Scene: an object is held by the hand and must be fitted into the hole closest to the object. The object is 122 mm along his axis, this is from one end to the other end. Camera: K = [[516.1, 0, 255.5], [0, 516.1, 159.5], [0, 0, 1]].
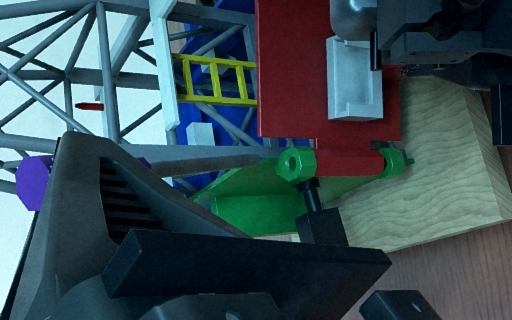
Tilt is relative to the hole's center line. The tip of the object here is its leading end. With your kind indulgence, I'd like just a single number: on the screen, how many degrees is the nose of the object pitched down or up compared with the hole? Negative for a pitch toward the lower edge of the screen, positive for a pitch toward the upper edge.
+3°
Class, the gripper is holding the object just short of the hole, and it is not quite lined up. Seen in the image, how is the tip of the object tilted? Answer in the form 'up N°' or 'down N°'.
up 3°
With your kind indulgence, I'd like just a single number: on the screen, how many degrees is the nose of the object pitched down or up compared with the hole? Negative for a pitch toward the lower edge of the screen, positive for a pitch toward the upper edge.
+3°
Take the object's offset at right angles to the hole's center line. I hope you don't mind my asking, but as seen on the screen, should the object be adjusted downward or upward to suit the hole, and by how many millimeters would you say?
Downward, 2.3 mm
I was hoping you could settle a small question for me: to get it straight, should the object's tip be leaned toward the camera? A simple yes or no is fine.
Yes
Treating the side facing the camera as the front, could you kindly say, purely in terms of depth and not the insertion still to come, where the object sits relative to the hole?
In front of it
